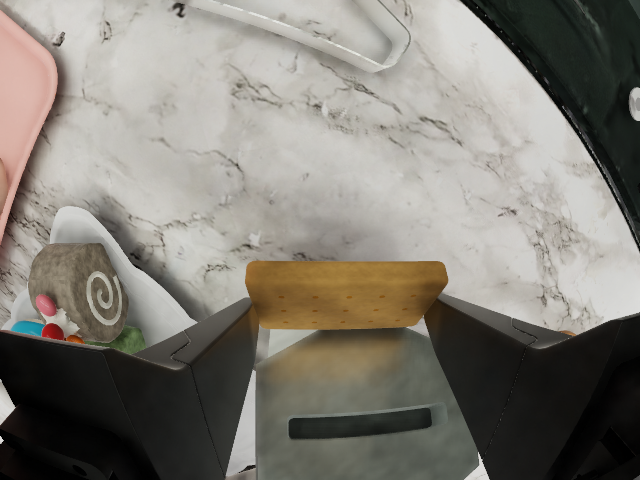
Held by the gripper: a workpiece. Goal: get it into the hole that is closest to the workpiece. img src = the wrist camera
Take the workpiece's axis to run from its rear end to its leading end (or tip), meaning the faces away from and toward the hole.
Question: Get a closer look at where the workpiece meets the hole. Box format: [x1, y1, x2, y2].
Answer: [190, 140, 530, 480]
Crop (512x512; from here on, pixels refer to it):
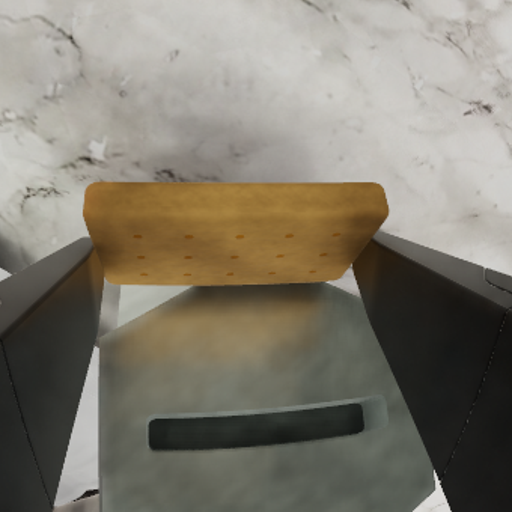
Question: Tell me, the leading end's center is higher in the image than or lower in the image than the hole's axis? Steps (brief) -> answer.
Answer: Leading end at (225,272), hole at (272,426)
Gap along the axis ≈ 8.0 mm
Pushed straight in, it lands at (222,283)
Its miss has a component of 144.5 px toward the top of the picture
Scale that way ≈ 3.91 px/mm
Offset = 144.5 / 3.91 = 37.0 mm
Answer: higher
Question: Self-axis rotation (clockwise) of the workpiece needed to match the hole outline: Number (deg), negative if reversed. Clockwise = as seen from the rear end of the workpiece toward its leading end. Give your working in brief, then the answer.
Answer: Across its leading end, its midline runs from (108,272) to (336,269)
Matched to the hole, that would run from (108,273) to (336,267)
So it's rolled about 1° clockwise
Answer: -1
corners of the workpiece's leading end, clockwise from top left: (109,258), (334,255), (338,282), (108,286)
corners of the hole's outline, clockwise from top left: (145,413), (385,393), (389,428), (146,451)
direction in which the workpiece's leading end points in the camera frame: [-0.06, 0.58, 0.81]
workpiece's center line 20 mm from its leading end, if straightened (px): (236,238)
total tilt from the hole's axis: 1°
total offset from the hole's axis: 38.7 mm
